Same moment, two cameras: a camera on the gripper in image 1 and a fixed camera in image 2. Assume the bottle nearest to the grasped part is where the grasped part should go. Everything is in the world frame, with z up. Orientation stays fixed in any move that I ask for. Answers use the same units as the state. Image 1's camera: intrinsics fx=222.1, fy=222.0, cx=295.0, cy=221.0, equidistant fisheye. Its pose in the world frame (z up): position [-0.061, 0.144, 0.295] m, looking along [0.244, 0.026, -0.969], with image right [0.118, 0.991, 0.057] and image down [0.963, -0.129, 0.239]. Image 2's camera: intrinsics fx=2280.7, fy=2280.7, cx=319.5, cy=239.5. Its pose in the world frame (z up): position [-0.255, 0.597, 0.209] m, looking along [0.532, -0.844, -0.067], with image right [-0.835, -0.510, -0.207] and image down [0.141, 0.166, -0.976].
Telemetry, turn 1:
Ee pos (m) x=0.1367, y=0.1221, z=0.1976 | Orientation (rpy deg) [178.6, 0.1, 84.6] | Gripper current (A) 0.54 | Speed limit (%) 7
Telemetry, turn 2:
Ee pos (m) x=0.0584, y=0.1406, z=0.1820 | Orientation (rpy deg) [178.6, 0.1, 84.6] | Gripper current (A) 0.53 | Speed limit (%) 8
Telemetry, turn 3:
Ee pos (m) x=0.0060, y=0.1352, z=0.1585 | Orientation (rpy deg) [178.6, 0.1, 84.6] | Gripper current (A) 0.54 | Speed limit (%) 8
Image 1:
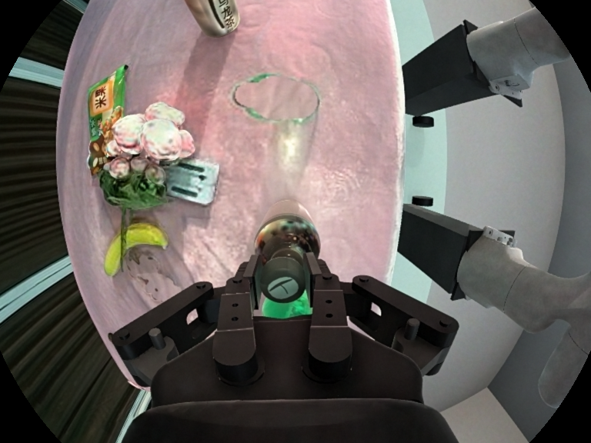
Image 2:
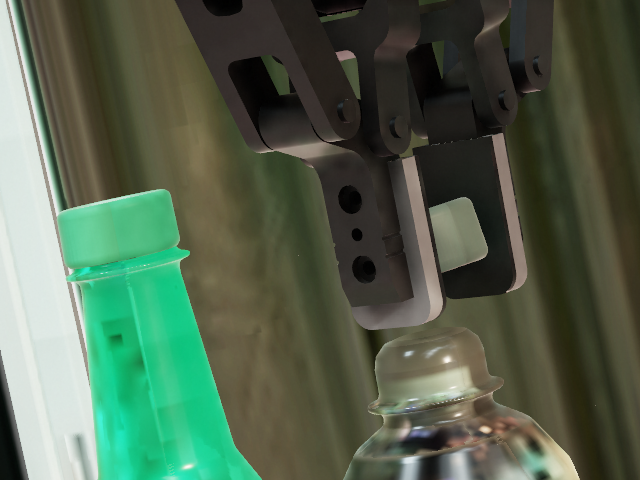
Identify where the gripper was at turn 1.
x=0.1367, y=0.1221, z=0.1976

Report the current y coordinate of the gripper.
0.1352

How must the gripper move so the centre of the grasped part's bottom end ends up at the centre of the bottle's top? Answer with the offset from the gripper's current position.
x=0.0033, y=0.0026, z=-0.0128

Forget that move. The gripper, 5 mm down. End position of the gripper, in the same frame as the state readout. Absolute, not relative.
x=0.0060, y=0.1352, z=0.1535

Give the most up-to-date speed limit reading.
8%
